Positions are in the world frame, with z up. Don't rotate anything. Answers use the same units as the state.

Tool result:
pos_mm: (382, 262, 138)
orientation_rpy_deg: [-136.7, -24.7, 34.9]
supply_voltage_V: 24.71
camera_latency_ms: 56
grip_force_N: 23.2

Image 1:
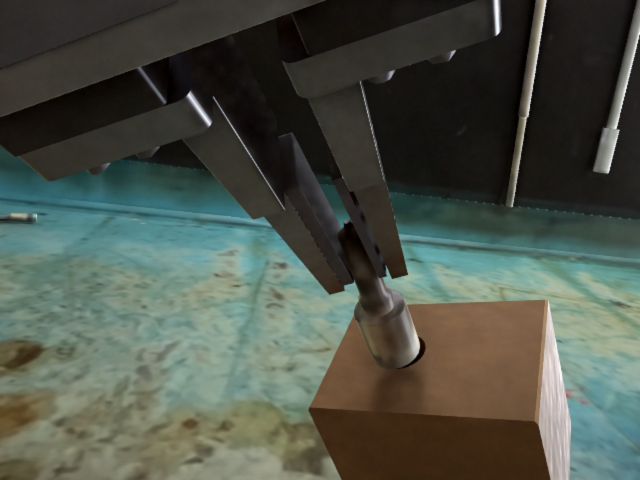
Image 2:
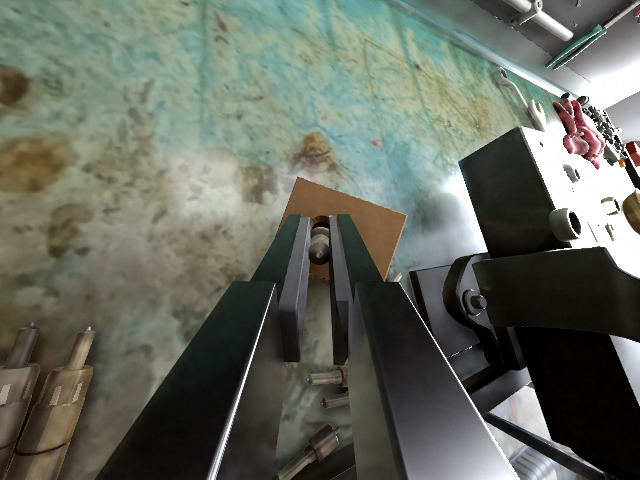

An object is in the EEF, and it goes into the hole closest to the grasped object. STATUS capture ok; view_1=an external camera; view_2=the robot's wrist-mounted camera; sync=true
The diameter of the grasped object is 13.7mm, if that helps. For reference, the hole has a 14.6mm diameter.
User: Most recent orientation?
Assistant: [-136.7, -24.7, 34.9]
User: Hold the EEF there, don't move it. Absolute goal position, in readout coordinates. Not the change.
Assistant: (382, 262, 138)
